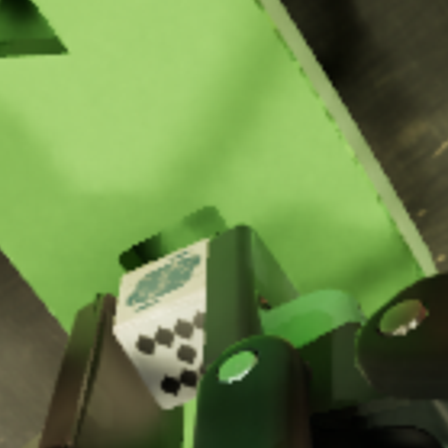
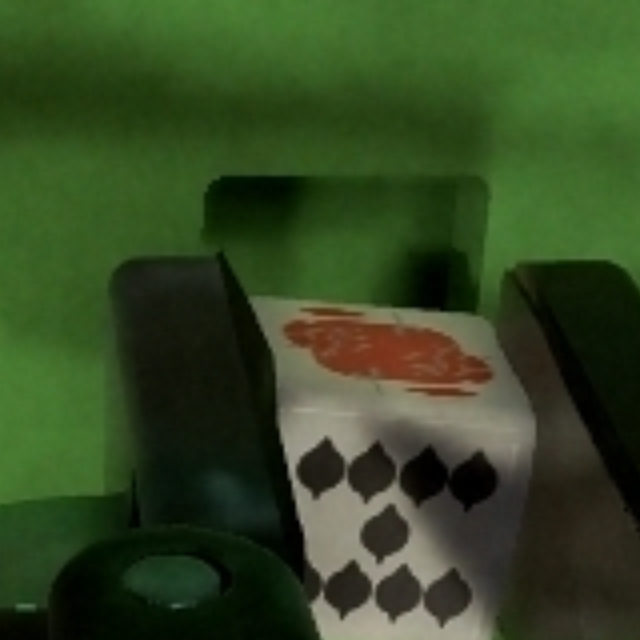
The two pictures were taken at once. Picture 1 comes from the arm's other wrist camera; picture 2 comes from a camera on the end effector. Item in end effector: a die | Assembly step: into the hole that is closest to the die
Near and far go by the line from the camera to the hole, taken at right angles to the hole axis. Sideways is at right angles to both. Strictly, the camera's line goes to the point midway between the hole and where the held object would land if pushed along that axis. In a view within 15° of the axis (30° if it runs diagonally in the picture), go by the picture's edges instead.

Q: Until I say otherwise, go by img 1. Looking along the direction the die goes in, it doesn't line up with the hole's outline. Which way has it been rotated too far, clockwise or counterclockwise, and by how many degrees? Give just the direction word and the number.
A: clockwise 5.6
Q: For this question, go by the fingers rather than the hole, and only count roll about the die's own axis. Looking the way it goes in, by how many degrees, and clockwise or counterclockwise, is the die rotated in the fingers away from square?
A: It's rotated 5.0° clockwise away from square.
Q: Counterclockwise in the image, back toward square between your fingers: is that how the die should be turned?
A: Yes
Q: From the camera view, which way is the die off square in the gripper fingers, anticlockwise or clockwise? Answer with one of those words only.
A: clockwise
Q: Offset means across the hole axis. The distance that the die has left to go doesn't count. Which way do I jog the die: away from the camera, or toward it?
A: away
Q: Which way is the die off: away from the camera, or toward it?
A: toward
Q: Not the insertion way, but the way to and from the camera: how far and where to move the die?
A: 2.7 mm farther from the camera
